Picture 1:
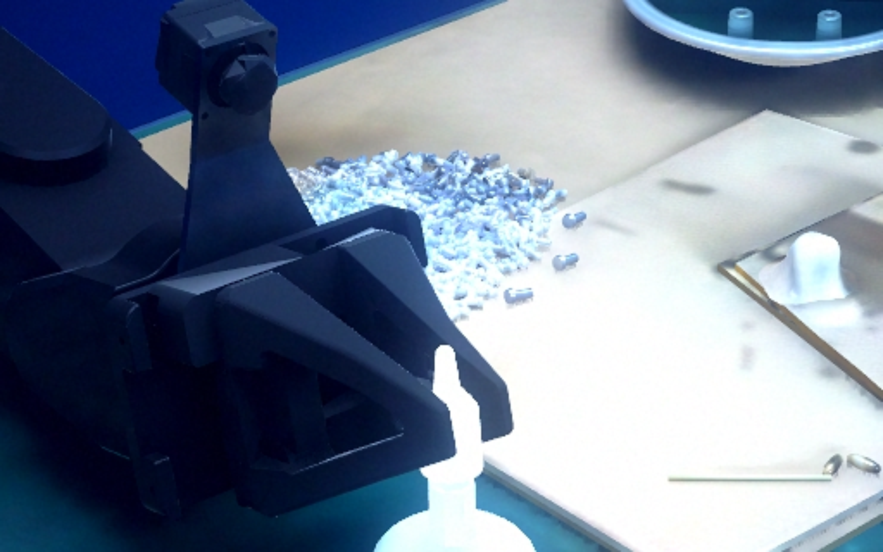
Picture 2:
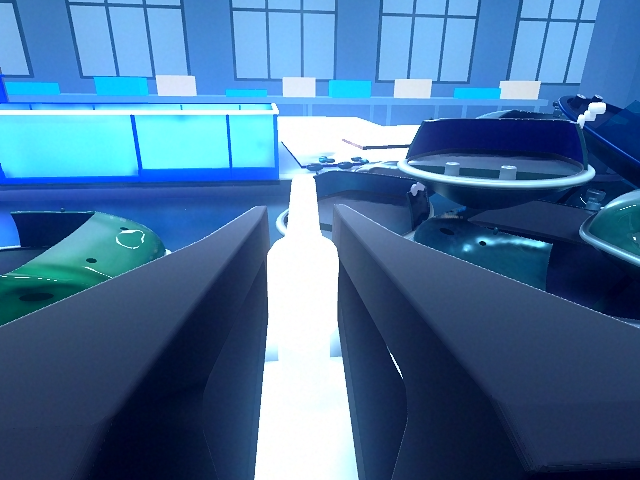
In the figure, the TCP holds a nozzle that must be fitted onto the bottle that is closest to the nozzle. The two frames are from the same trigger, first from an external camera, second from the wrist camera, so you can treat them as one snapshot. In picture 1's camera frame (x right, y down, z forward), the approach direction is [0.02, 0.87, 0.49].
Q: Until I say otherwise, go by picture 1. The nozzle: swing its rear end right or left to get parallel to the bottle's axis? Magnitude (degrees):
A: 0 degrees
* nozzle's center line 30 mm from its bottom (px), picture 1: (449, 368)
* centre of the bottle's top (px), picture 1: (451, 480)
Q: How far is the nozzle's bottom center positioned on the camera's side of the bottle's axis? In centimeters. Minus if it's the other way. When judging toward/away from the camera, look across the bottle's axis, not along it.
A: 0.00
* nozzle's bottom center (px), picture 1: (451, 466)
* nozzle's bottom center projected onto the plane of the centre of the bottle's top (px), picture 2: (303, 336)
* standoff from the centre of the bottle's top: 0.45 cm
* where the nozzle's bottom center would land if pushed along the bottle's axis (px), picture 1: (451, 480)
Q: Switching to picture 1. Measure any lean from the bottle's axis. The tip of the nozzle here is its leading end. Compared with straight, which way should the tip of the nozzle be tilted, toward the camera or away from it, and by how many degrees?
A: Away from the camera, 2°
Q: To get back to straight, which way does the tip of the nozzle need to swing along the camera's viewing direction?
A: Away from the camera
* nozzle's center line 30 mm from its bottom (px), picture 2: (299, 203)
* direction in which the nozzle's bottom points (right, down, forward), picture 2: [0.01, 0.92, 0.40]
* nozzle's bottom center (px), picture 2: (303, 320)
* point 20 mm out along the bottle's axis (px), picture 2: (303, 263)
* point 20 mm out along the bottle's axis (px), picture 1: (450, 417)
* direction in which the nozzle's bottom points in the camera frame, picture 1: [0.02, 0.89, 0.45]
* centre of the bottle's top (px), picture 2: (303, 336)
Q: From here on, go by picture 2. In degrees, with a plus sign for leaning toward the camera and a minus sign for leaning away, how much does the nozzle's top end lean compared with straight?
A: +2°
